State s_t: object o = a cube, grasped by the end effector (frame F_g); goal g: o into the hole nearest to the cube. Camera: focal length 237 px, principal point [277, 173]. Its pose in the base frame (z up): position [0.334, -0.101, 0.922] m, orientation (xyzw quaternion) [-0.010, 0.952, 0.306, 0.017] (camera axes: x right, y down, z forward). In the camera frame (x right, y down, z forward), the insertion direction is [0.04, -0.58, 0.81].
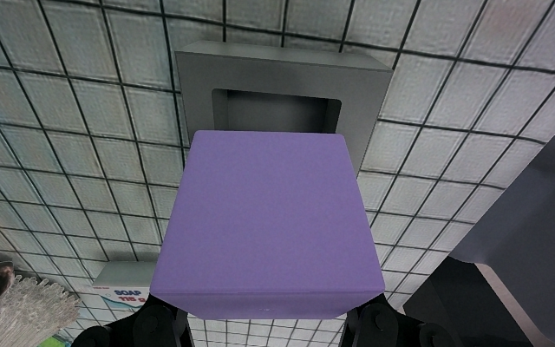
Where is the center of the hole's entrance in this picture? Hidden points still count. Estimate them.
[273, 150]
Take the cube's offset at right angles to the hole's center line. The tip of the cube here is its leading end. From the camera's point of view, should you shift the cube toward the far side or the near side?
The near side
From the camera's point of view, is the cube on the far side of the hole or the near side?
The far side
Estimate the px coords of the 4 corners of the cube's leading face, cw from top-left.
[194, 128], [346, 131], [319, 206], [218, 204]
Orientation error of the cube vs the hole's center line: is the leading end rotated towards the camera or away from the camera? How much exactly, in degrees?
Towards, 16 deg
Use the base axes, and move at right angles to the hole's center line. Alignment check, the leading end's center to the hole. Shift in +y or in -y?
-y
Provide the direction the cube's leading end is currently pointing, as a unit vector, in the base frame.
[0.05, -0.29, -0.96]
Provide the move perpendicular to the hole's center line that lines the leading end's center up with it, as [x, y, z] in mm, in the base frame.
[-0.6, -5.8, 0.0]
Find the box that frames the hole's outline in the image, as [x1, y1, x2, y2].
[210, 87, 343, 197]
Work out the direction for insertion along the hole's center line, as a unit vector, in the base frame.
[0.00, 0.00, -1.00]
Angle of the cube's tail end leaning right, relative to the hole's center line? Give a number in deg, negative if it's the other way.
4
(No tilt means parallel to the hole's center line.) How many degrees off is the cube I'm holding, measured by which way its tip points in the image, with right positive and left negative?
-4°
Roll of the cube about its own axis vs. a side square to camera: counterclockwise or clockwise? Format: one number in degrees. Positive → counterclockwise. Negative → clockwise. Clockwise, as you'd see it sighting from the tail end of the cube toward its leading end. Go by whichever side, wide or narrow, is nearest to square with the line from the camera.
-1
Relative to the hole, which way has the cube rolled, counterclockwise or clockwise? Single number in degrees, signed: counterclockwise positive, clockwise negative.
2
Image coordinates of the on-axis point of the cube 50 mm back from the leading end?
[269, 264]
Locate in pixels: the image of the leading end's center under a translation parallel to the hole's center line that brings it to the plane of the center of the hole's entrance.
[272, 158]
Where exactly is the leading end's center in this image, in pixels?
[270, 175]
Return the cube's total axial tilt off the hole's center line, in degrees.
17 deg
